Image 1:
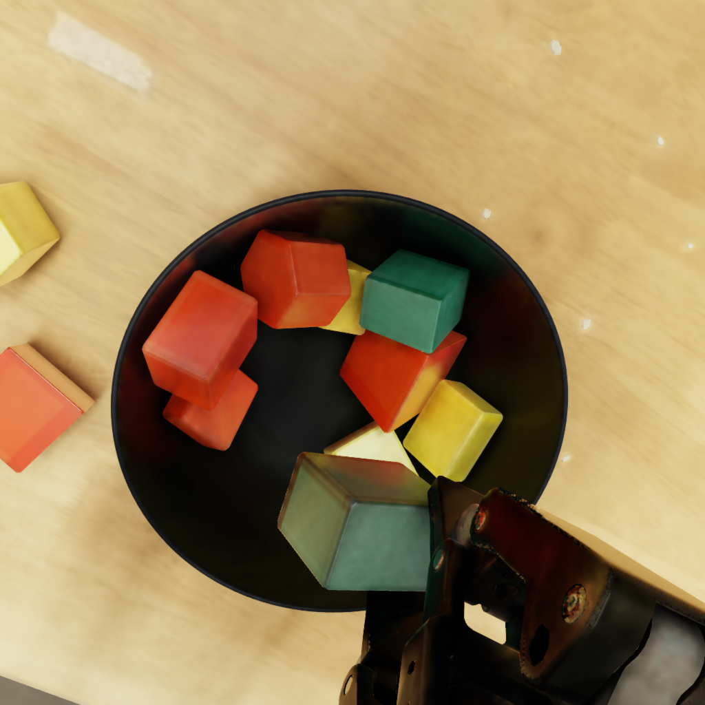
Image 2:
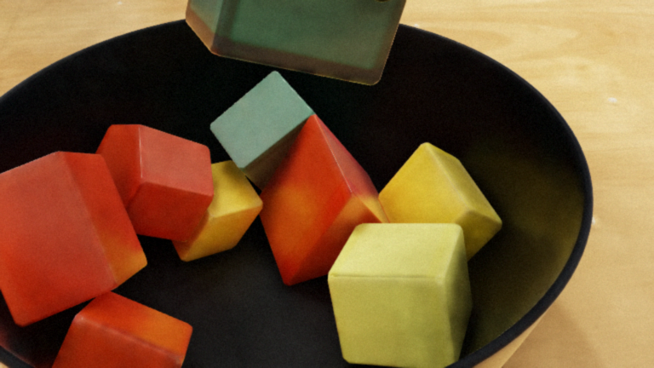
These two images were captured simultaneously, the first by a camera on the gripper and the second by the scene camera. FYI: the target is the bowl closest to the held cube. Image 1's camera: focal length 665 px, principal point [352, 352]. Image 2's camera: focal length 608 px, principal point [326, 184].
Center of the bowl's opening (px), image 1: [345, 424]
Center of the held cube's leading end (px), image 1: [340, 492]
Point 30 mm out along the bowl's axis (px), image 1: [350, 461]
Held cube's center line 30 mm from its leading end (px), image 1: [384, 538]
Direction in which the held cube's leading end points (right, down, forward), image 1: [-0.46, -0.28, 0.84]
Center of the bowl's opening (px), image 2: [269, 134]
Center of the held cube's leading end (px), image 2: [280, 53]
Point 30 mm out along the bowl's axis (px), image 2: [262, 33]
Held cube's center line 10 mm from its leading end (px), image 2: [292, 11]
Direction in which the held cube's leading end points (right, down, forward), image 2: [-0.30, 0.88, 0.38]
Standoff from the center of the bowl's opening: 29.9 mm
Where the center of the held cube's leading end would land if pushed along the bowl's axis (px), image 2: [285, 157]
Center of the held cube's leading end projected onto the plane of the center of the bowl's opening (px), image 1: [336, 452]

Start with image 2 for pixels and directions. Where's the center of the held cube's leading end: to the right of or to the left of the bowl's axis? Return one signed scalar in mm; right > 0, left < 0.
4.1

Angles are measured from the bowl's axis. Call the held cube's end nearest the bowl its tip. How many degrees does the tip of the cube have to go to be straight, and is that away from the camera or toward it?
14°, away from the camera

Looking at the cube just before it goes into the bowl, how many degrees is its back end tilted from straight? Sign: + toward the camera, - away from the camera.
-14°

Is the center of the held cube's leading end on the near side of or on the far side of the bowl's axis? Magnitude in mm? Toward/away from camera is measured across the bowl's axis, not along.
Near side, 11.2 mm

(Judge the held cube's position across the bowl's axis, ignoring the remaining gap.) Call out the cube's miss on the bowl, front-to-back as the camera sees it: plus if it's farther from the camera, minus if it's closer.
-11.2 mm

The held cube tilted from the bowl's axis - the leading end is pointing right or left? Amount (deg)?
Left, 18 deg

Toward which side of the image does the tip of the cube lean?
Left
